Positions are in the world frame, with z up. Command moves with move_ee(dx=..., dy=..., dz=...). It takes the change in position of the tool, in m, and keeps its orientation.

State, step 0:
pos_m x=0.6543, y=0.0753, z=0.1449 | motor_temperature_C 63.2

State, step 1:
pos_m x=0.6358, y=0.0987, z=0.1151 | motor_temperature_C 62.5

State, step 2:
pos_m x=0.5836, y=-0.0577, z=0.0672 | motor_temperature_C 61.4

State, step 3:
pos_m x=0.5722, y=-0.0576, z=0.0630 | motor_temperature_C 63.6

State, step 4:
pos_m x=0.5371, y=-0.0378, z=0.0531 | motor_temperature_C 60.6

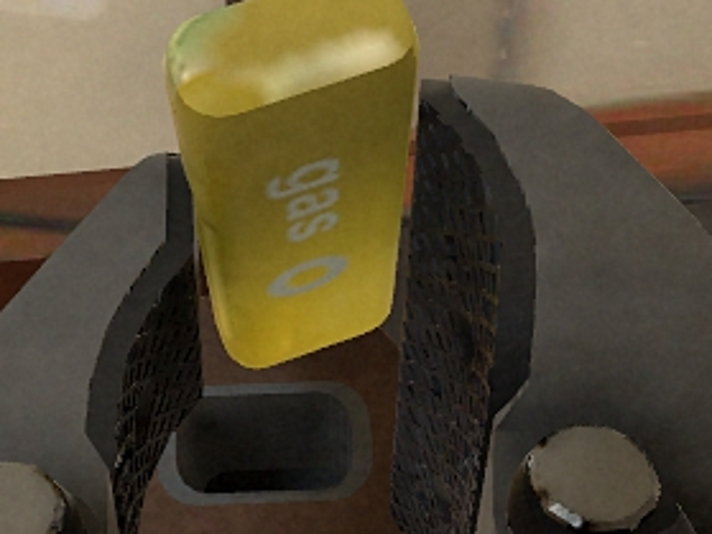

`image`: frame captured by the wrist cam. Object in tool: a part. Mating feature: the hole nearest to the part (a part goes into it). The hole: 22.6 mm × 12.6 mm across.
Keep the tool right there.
move_ee(dx=0.0000, dy=0.0000, dz=0.0000)

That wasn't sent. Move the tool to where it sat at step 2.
move_ee(dx=0.0465, dy=-0.0199, dz=0.0141)

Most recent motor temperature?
60.6 C
